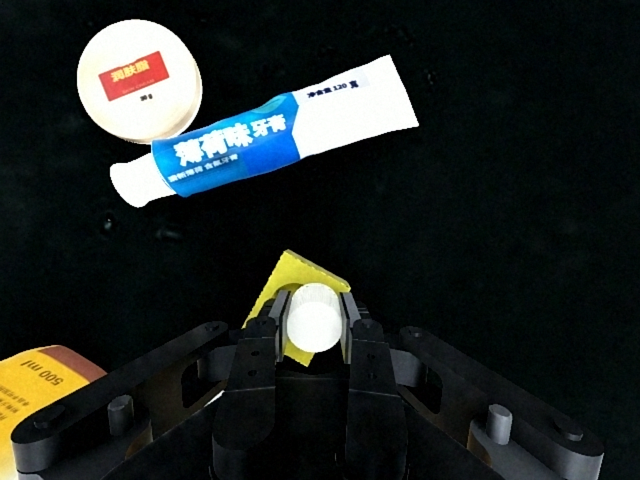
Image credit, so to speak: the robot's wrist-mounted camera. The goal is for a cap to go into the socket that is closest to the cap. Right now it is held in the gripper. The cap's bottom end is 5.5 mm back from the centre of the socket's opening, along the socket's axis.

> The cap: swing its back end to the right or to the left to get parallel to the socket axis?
Left

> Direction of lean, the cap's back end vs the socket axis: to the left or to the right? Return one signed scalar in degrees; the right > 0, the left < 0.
2.8

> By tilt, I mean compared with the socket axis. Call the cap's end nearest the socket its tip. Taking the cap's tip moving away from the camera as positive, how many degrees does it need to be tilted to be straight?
12.1°

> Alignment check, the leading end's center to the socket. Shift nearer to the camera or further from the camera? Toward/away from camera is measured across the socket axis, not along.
Further

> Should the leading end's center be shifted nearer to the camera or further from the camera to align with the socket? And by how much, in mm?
Further, 5.7 mm

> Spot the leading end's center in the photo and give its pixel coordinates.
(315,305)

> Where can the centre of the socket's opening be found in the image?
(294,307)

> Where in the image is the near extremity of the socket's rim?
(299,283)

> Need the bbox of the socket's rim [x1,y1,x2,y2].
[269, 283, 319, 332]

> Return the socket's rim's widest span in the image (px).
50 px

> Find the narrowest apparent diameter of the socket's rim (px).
49 px

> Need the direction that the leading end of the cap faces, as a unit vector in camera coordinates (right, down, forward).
[-0.01, -0.23, 0.97]

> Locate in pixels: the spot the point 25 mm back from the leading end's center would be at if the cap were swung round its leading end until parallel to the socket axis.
(314,318)

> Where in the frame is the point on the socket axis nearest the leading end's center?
(293,310)

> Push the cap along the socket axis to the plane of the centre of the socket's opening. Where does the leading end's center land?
(315,303)
